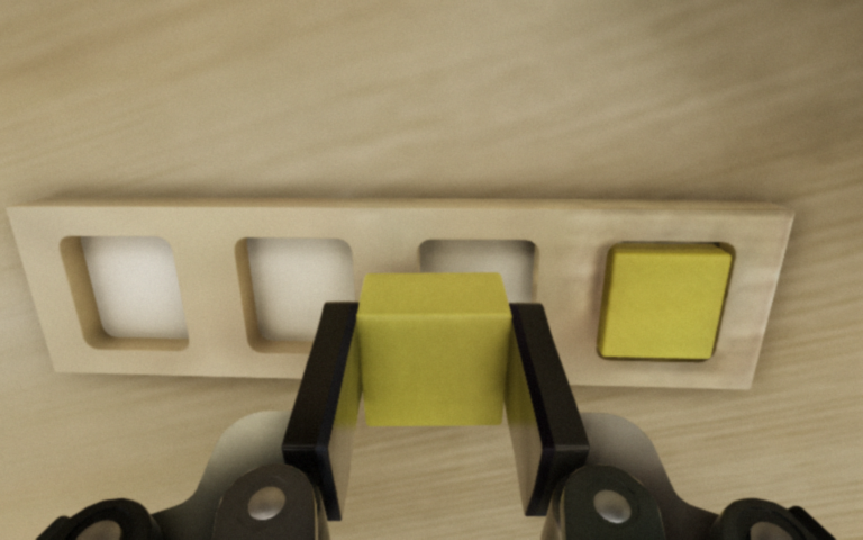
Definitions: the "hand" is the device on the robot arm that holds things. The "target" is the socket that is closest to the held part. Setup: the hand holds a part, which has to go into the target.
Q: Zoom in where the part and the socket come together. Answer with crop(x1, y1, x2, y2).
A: crop(280, 110, 620, 450)
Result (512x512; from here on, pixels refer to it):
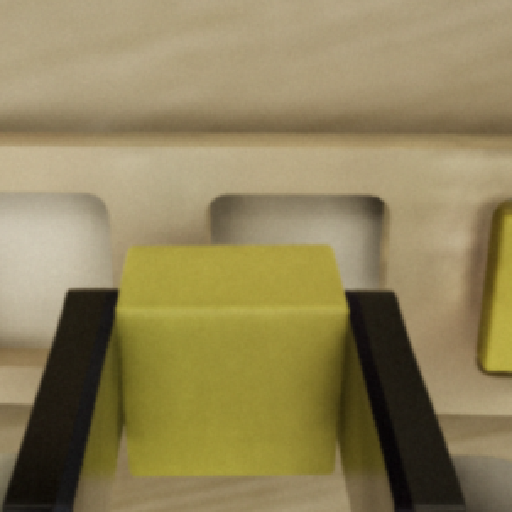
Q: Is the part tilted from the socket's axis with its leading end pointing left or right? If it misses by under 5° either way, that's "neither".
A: neither
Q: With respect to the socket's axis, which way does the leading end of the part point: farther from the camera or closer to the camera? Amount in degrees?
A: closer, 10°
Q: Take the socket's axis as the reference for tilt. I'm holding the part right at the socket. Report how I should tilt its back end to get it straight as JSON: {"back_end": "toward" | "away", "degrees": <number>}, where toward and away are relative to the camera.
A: {"back_end": "toward", "degrees": 10}
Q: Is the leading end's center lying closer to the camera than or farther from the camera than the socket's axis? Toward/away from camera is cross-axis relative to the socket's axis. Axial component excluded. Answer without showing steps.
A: closer
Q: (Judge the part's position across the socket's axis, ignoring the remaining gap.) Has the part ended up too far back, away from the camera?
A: No
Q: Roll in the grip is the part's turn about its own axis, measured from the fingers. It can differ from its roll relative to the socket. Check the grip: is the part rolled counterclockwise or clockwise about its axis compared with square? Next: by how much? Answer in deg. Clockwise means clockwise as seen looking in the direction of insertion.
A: counterclockwise, 1°
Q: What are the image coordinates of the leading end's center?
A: (230, 325)
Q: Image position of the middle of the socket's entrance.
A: (295, 288)
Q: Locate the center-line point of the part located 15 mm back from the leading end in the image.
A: (231, 388)
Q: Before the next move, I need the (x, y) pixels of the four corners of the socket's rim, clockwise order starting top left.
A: (204, 193), (392, 195), (380, 375), (208, 371)
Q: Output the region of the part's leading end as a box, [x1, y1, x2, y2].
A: [127, 241, 333, 399]
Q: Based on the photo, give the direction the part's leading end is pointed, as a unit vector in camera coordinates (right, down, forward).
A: [-0.01, -0.49, 0.87]
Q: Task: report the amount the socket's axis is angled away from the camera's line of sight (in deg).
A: 23°
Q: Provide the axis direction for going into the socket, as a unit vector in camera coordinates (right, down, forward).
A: [0.06, -0.33, 0.94]
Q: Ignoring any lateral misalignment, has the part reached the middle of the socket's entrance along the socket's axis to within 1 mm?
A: no
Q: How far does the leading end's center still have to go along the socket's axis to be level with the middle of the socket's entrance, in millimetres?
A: 22.1 mm
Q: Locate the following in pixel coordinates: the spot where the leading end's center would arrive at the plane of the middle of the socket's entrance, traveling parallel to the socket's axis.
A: (237, 273)
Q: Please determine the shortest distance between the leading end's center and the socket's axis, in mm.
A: 11.3 mm
